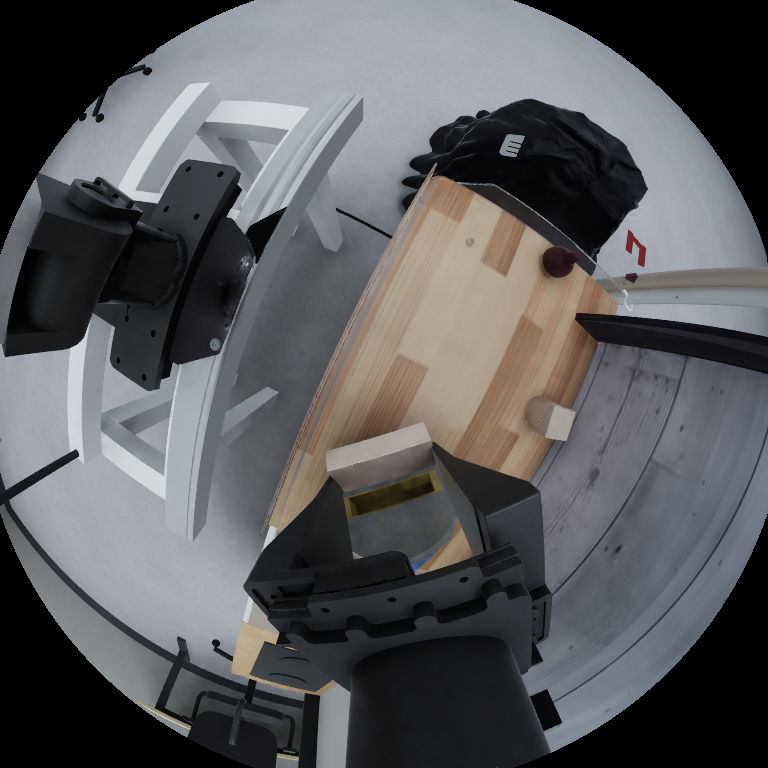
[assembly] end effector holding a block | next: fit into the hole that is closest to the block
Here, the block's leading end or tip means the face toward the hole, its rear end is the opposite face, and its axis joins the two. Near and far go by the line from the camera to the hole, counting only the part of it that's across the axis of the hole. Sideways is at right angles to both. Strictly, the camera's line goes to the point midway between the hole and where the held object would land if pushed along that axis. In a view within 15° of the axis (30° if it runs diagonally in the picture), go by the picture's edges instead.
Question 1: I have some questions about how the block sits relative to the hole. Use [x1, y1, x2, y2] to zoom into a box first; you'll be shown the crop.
[340, 410, 520, 590]
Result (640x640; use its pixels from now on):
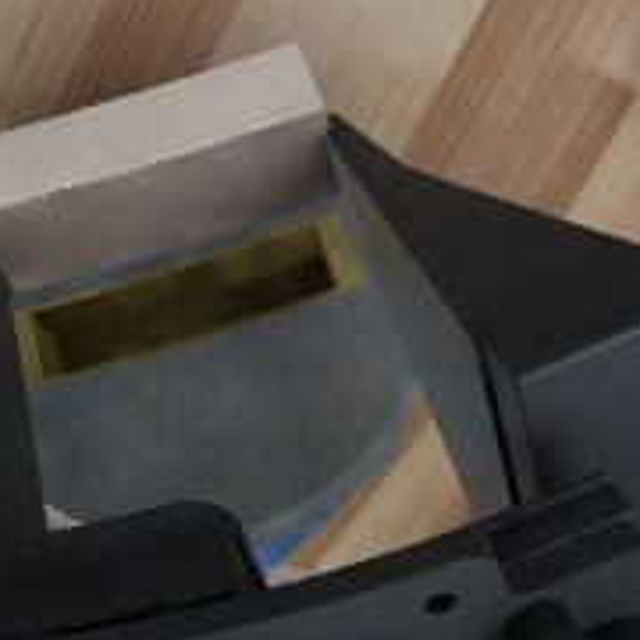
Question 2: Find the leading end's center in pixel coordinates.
(169, 217)
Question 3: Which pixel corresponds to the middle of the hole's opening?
(181, 303)
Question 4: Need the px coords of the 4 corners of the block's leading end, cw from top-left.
(6, 229), (319, 134), (344, 197), (15, 296)
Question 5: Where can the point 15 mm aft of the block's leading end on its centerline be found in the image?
(149, 174)
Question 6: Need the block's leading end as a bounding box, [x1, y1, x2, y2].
[6, 134, 344, 296]
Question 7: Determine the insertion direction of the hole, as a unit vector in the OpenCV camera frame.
[0.22, 0.67, 0.71]
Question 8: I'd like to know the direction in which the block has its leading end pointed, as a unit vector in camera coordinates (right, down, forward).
[0.23, 0.71, 0.67]
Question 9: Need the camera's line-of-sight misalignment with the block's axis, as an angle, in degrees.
31
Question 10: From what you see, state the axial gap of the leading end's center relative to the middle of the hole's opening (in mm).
27
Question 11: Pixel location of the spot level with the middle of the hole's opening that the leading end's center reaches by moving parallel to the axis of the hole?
(198, 272)
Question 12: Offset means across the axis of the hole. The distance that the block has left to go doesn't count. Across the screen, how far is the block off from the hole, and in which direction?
6 mm to the right
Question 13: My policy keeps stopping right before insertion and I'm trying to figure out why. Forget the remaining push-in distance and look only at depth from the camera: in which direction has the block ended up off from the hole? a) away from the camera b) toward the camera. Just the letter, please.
a
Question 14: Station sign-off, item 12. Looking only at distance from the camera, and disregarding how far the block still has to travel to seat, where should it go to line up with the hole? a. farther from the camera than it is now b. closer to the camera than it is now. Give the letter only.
b
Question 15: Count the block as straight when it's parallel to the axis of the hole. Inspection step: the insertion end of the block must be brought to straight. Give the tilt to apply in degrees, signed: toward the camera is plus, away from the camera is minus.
-3°
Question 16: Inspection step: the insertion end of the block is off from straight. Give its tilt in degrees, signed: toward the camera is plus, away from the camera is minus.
3°
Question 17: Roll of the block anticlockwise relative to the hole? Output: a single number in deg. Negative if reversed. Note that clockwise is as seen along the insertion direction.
-1
